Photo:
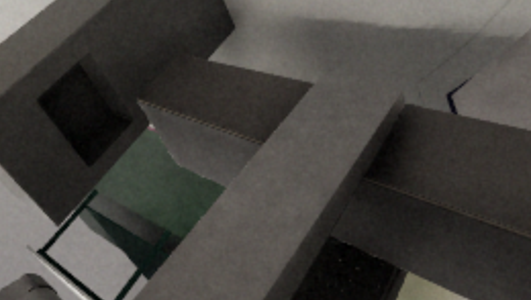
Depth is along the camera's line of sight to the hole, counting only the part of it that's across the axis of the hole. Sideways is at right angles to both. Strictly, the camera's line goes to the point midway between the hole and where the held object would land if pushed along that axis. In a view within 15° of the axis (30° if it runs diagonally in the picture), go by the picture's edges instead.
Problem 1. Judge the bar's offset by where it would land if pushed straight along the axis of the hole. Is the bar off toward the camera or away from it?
away
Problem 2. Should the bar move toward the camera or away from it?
toward
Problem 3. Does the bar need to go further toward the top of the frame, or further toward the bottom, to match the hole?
Further toward the bottom
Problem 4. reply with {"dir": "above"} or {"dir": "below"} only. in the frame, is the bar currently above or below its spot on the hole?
{"dir": "above"}
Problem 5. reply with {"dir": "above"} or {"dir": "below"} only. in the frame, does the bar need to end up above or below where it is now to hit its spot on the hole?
{"dir": "below"}
